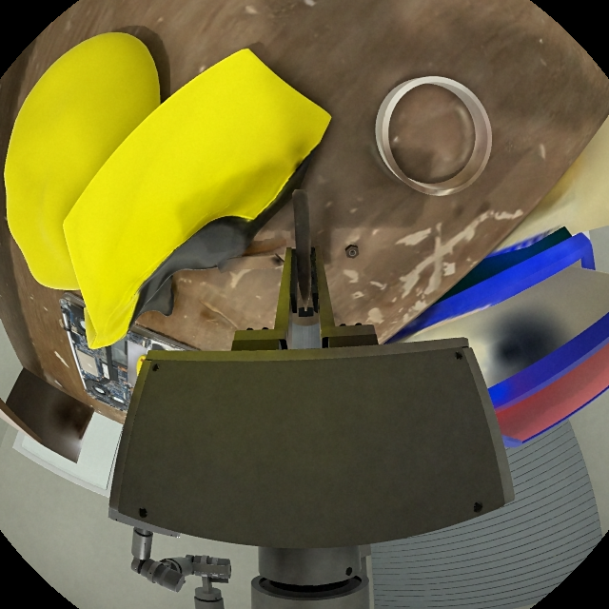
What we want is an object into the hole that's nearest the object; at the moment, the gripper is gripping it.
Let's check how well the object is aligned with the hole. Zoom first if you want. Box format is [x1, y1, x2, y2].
[260, 240, 360, 340]
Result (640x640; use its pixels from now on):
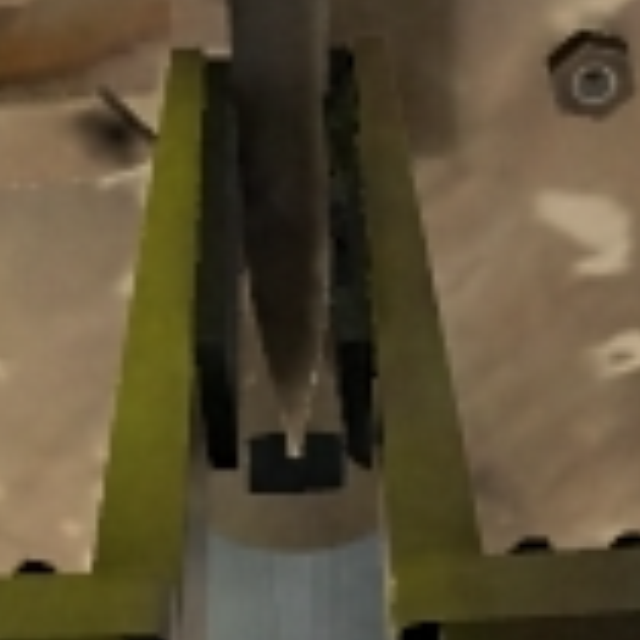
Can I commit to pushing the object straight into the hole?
No. Swing the object's tail end 3° further from the camera, pivoting on its leading end. Twist it 12° anticlockwise, as seen from its tail end. Then push it straight in.
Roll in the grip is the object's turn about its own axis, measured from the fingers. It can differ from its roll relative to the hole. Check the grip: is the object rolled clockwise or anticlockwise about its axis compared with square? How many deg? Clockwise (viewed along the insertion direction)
Can't tell exactly from this view: somewhere between 17° clockwise and 15° anticlockwise. I'd look again from closer, or from another side.
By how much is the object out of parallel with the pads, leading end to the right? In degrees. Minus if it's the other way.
-1
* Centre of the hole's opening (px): (296, 460)
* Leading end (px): (300, 436)
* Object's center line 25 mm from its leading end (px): (292, 298)
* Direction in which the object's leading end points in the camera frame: [0.04, 0.71, 0.70]
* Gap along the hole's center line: 5.1 mm
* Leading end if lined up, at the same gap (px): (295, 434)
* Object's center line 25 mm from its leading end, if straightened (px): (295, 292)
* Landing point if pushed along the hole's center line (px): (301, 462)
